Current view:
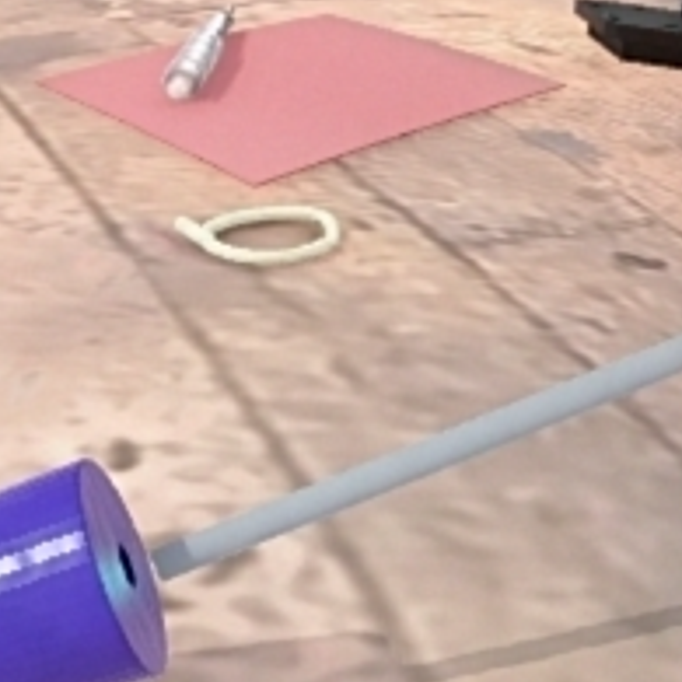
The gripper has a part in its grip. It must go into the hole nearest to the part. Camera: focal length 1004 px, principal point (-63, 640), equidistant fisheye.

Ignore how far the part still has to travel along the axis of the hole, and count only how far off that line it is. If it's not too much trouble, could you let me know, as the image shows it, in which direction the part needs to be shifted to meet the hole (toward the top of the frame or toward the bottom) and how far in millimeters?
Toward the top of the frame, 1.5 mm
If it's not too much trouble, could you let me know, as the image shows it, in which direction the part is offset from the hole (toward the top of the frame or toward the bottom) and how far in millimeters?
Toward the bottom of the frame, 1.5 mm
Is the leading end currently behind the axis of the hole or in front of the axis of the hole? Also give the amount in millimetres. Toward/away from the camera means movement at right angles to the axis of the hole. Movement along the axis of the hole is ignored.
Unclear from this view: probably between 2.0 mm behind and 12.0 mm behind. I'd look again from closer, or from another side.
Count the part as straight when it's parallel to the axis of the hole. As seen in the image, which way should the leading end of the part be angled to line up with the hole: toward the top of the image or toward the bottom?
top
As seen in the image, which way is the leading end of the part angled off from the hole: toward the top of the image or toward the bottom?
bottom
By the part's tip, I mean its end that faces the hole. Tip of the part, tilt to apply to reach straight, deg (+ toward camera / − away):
-5°
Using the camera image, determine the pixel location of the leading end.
(156, 566)
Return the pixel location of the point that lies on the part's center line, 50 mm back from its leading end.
(463, 442)
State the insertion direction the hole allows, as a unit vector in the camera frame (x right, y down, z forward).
[-0.86, 0.29, 0.41]
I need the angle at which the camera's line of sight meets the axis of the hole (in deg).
77°
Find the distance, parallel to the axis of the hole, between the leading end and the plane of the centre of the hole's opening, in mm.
2.8 mm
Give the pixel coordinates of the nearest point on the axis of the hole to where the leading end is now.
(145, 559)
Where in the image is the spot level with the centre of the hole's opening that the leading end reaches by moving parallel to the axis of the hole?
(138, 572)
